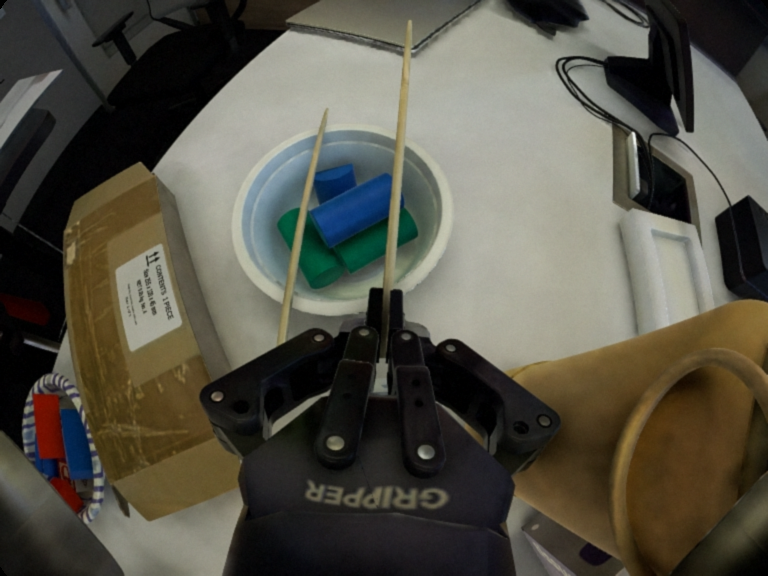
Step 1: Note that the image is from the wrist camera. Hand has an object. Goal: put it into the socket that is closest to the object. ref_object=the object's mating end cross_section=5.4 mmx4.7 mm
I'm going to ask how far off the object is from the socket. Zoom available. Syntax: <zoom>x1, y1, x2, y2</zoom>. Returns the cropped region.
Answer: <zoom>310, 300, 430, 420</zoom>
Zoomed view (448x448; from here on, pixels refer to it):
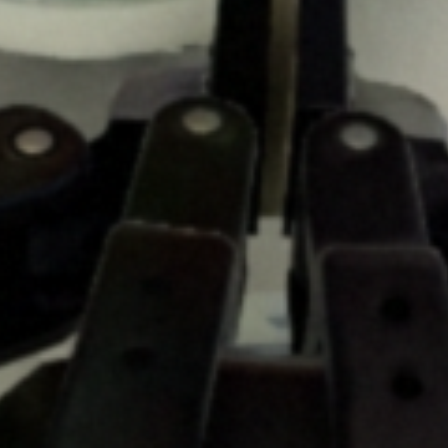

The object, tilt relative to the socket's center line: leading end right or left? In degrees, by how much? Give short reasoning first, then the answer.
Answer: Leading end at (268, 214)
20 mm back along its center line: (280, 77)
If it were straight, that would be at (280, 77)
The difference has a component of 0.3 px left
At about 7.05 px/mm, that's 0.3 / 7.05 = 0.0 mm
Its rear end leans asin(0.0 / 20) = 0° that way
So: 0°

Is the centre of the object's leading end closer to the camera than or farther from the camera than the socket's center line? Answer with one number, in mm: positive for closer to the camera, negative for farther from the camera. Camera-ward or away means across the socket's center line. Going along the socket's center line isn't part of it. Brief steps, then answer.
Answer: Leading end at (268, 214), socket at (290, 321)
Gap along the axis ≈ 18.4 mm
Pushed straight in, it lands at (258, 333)
Its miss has a component of 14.6 px closer to the camera
Scale that way ≈ 2.15 px/mm
Offset = 14.6 / 2.15 = 6.8 mm
So: +6.8

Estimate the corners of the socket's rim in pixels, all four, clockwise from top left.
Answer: (261, 316), (301, 314), (319, 326), (278, 330)

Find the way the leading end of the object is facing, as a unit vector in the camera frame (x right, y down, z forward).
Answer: [-0.08, 1.00, 0.01]

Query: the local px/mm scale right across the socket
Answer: 6.6

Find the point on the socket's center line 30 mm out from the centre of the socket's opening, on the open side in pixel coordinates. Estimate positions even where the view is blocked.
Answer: (308, 130)

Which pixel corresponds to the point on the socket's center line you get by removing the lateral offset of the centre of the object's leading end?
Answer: (301, 206)

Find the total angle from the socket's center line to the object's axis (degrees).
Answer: 1
